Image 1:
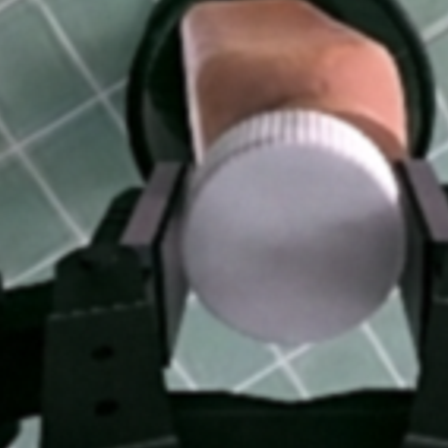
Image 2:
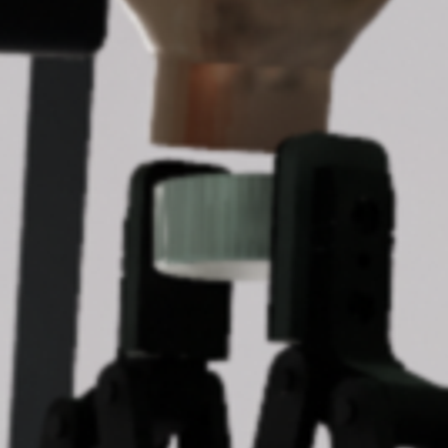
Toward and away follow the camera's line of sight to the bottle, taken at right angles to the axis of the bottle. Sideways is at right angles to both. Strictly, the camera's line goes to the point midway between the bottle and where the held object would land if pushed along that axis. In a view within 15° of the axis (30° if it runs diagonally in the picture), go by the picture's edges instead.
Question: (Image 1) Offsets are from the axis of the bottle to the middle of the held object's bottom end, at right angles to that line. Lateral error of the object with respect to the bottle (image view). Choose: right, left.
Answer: Left
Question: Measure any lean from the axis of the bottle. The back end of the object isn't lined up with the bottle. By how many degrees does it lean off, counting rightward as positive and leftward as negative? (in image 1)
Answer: -10°
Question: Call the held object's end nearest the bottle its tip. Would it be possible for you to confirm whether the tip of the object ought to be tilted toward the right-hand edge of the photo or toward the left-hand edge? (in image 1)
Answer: It ought to be tilted toward the left-hand edge.
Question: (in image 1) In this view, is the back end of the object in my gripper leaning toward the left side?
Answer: Yes
